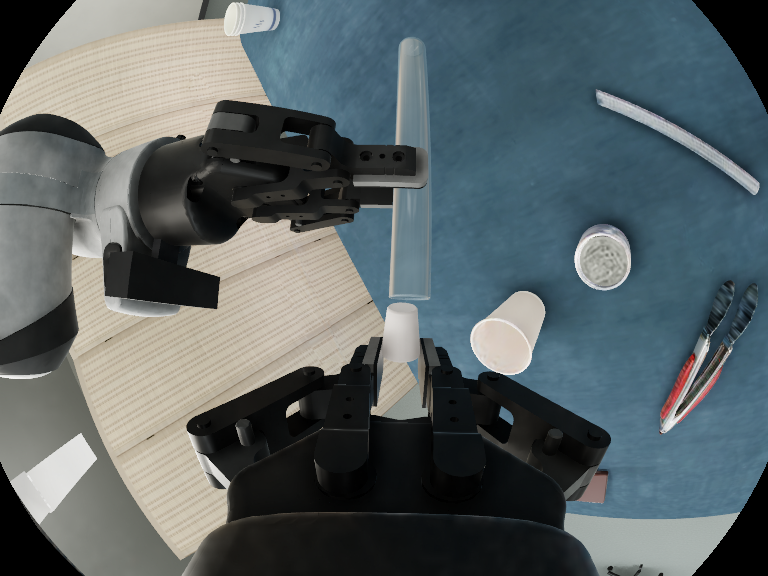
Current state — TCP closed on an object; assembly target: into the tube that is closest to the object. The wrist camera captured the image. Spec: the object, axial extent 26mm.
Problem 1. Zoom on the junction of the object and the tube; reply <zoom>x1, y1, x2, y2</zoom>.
<zoom>340, 270, 440, 370</zoom>
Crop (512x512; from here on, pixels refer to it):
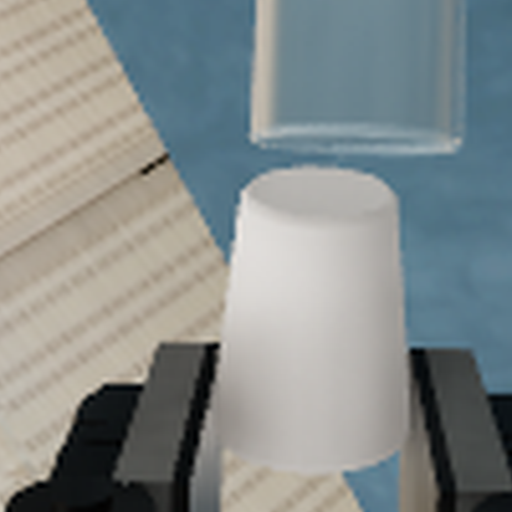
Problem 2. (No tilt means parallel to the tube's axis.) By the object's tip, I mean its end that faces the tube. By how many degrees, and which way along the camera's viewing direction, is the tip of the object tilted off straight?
24° toward the camera
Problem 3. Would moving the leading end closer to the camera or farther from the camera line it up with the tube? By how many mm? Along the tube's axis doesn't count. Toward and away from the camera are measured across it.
Can't tell exactly from this view: probably between 7 mm closer and 17 mm farther. I'd look again from closer, or from another side.
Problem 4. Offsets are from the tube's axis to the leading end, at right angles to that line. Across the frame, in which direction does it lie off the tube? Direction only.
left
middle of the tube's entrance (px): (356, 146)
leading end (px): (319, 190)
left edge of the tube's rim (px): (261, 142)
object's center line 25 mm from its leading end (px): (310, 416)
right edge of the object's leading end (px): (398, 193)
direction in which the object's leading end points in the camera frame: [0.01, -0.96, -0.28]
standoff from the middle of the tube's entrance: 5 mm
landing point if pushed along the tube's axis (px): (321, 143)
